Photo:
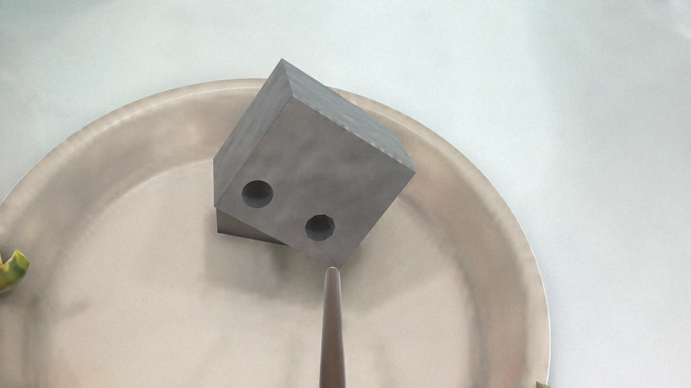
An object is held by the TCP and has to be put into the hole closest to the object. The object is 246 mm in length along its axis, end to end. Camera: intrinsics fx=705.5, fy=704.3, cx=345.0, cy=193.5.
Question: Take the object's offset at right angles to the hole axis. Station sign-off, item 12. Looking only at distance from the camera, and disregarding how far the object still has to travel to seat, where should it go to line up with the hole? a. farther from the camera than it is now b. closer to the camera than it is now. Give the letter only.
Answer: b
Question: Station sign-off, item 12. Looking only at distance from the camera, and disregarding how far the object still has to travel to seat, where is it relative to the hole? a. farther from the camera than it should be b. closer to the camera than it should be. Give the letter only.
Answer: a
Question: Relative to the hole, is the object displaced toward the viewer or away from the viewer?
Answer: Away from the viewer
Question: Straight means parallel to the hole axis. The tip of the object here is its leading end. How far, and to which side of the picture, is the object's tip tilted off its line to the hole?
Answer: 6° to the right
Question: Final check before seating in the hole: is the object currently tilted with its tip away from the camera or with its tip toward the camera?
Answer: It is tilted with its tip 13° away from the camera.
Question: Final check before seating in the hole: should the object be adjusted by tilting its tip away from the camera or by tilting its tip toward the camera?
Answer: It should be adjusted by tilting its tip 13° toward the camera.
